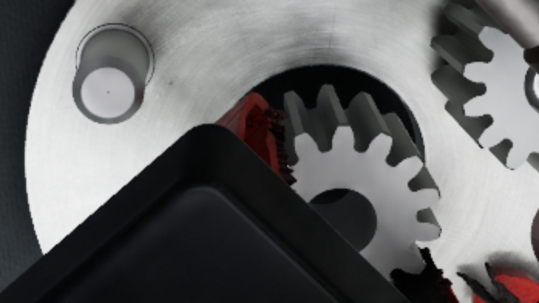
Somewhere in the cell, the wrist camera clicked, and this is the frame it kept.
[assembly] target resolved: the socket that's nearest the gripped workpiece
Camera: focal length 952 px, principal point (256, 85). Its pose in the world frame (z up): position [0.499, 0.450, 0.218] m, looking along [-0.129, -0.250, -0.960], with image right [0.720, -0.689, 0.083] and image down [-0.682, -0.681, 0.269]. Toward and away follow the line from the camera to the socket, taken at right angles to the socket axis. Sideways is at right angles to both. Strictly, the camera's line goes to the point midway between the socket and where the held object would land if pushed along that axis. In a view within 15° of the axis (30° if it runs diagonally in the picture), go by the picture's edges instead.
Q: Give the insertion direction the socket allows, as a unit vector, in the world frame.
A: [0.00, 0.00, -1.00]
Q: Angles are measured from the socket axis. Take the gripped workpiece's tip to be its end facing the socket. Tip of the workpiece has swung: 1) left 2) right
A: 2
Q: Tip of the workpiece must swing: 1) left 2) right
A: 1
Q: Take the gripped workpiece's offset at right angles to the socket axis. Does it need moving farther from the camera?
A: Yes.
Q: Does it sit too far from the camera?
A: No.
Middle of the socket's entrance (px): (318, 168)
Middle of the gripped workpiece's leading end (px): (322, 173)
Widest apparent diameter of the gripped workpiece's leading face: 187 px
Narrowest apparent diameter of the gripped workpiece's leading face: 171 px
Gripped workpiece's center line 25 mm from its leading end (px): (338, 222)
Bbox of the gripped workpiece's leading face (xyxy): [229, 83, 414, 256]
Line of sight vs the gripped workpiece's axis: 24°
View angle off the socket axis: 22°
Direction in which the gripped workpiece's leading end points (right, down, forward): [-0.06, -0.30, 0.95]
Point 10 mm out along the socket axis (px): (325, 184)
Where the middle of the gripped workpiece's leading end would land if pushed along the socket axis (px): (316, 157)
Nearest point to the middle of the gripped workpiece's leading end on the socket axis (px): (325, 185)
